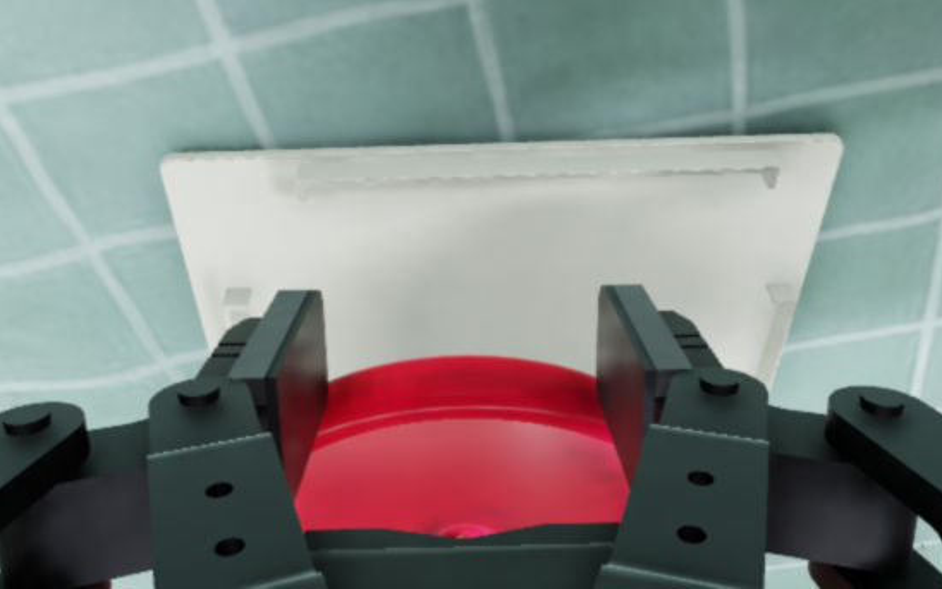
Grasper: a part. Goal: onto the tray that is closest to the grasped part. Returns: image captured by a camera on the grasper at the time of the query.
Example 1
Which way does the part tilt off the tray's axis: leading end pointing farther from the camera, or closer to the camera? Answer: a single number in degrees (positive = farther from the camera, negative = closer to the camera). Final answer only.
-1
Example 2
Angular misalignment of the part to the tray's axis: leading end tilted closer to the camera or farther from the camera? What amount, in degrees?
1 degree closer
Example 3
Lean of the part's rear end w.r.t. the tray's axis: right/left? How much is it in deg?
1 degree left
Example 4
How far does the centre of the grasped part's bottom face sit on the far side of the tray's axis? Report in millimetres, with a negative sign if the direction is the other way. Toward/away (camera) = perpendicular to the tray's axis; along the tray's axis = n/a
13
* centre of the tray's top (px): (502, 319)
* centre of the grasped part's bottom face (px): (464, 492)
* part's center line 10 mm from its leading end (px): (464, 535)
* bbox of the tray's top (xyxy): [142, 137, 856, 455]
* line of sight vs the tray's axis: 47 degrees
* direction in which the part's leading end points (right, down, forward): [-0.03, -0.68, 0.73]
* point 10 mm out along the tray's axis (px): (504, 350)
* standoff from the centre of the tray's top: 39 mm
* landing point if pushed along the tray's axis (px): (459, 356)
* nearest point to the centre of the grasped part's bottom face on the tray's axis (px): (513, 455)
